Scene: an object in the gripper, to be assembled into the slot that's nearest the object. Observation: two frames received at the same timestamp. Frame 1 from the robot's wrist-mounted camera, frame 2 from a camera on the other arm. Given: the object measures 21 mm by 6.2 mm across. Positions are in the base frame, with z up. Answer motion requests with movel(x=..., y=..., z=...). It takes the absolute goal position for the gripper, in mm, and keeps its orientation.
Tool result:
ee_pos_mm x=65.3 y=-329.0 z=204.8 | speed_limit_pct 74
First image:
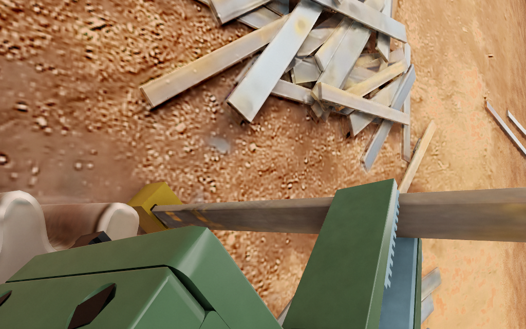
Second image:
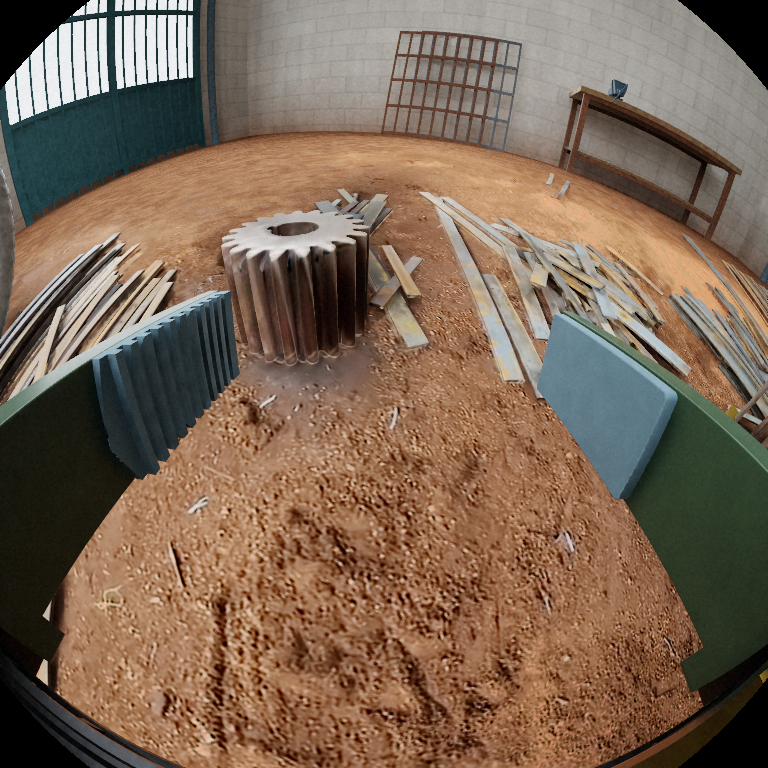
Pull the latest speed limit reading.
74%

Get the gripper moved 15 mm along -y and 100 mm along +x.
movel(x=165.3, y=-344.0, z=204.8)

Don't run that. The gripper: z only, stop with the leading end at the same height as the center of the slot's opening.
movel(x=65.3, y=-329.0, z=203.0)
